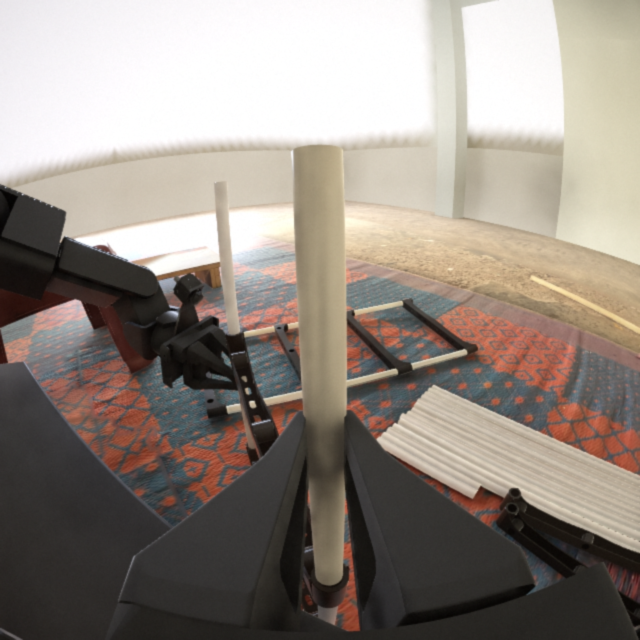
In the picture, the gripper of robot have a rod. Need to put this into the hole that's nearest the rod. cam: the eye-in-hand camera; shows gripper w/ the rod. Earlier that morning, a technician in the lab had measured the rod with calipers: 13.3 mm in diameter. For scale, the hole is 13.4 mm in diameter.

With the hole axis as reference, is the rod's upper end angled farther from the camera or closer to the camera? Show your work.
If it were straight, the rod would be seen about 21° from end-on
It's seen about 29° from end-on
Its upper end leans 29 - 21 = 8° farther from the camera, so its leading end points closer to the camera
Answer: Farther

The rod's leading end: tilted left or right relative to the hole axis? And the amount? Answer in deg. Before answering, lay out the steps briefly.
Leading end at (329, 574)
50 mm back along its center line: (327, 516)
If it were straight, that would be at (330, 531)
The difference has a component of 3.7 px left
At about 2.59 px/mm, that's 3.7 / 2.59 = 1.4 mm
Its upper end leans asin(1.4 / 50) = 2° that way, so its leading end points right
Answer: Right, 2 degrees

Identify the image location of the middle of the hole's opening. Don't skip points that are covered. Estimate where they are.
(329, 575)

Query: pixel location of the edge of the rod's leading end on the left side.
(315, 574)

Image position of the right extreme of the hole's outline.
(343, 576)

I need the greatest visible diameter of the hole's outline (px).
27 px

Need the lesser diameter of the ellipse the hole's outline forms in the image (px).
23 px

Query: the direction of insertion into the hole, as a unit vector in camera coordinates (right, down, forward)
[0.01, 0.91, 0.42]

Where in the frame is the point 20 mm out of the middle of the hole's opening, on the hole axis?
(330, 561)

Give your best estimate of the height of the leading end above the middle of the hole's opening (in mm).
1.7 mm

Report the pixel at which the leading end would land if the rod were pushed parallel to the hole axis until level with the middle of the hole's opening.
(329, 575)
